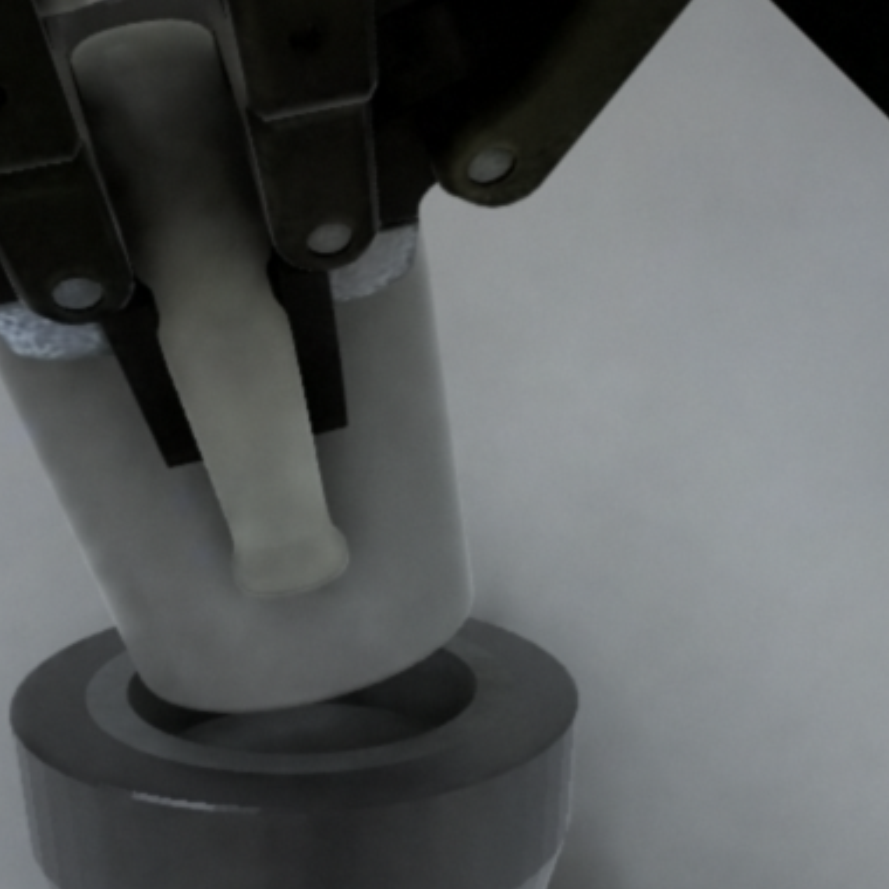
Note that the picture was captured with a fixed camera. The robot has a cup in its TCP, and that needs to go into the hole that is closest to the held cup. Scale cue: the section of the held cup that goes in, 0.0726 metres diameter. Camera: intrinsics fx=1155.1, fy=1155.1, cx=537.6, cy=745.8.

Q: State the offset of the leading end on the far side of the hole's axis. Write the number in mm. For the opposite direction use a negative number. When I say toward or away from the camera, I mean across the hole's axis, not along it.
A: -3.0
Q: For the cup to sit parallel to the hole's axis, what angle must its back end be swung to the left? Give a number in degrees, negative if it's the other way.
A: -13
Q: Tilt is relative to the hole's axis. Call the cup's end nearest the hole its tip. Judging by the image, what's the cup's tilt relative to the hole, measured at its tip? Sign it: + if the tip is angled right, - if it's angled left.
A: 13°
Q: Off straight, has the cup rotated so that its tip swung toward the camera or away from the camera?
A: Away from the camera
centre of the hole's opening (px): (306, 680)
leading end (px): (309, 626)
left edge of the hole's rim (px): (127, 684)
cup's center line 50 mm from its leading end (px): (239, 386)
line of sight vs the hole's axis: 68 degrees
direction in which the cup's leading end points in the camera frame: [0.16, 0.84, 0.53]
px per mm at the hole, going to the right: 4.7
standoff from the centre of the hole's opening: 13.3 mm
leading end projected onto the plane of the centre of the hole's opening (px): (311, 685)
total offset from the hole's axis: 3.1 mm
